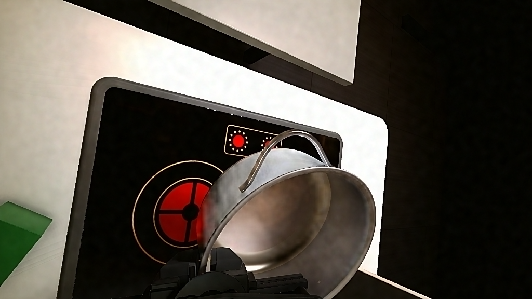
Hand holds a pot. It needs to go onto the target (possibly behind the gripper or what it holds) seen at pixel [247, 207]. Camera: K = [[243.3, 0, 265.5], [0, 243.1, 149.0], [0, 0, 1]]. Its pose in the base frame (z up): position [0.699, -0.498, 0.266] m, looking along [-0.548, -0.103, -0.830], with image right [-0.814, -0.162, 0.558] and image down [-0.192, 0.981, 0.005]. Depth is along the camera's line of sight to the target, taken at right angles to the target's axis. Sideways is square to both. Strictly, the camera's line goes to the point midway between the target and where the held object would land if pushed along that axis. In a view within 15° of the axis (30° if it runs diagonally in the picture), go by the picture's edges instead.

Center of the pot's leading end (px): x=266, y=209
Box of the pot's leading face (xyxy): [204, 152, 317, 259]
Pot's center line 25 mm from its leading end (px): x=279, y=229
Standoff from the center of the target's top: 53 mm
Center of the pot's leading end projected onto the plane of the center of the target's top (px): x=236, y=198
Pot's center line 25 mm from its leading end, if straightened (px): x=285, y=216

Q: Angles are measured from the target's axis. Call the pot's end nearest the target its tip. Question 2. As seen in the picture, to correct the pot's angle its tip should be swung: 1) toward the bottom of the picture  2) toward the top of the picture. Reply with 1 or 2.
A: 1

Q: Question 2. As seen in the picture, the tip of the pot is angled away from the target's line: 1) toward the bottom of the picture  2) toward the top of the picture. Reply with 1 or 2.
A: 2

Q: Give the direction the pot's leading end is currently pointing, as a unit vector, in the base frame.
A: [-0.09, -0.37, -0.93]

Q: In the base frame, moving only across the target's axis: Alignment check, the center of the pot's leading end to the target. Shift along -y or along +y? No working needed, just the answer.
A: +y

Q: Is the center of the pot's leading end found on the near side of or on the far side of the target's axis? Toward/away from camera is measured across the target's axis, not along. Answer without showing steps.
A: Near side

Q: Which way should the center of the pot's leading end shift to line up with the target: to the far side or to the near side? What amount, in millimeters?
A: Far side, 16 mm

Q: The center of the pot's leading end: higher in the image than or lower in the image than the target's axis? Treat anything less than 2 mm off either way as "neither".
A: Higher

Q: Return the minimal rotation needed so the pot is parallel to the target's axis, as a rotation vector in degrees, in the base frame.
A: [22, -5, 0]

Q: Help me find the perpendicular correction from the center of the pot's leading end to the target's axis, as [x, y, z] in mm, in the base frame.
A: [-14.4, 8.1, 0.0]
